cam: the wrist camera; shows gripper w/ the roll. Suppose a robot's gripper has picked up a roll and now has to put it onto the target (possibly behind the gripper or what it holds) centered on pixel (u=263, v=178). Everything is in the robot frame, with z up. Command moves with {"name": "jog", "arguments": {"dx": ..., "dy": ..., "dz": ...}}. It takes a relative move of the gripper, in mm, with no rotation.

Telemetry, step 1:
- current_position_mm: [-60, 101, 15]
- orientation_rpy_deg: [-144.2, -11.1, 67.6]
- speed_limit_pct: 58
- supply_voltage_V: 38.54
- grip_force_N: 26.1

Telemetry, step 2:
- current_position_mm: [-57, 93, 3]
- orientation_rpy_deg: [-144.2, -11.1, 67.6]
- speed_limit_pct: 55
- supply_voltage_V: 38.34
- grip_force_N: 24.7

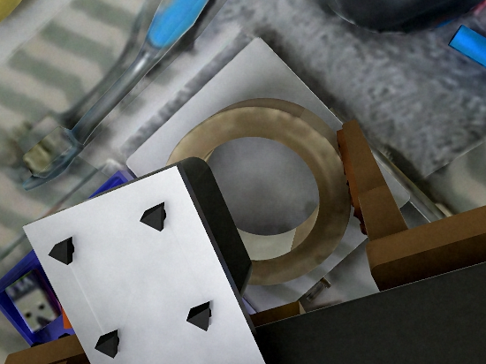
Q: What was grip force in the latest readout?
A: 24.7 N
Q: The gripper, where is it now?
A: [-57, 93, 3]
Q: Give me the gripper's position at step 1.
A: [-60, 101, 15]
